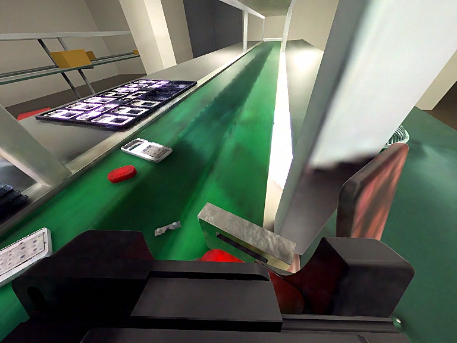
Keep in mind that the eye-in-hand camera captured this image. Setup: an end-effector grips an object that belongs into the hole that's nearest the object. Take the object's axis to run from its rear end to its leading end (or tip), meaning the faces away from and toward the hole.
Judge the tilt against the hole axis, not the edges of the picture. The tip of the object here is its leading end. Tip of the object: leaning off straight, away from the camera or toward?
Away

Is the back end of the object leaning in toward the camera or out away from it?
toward
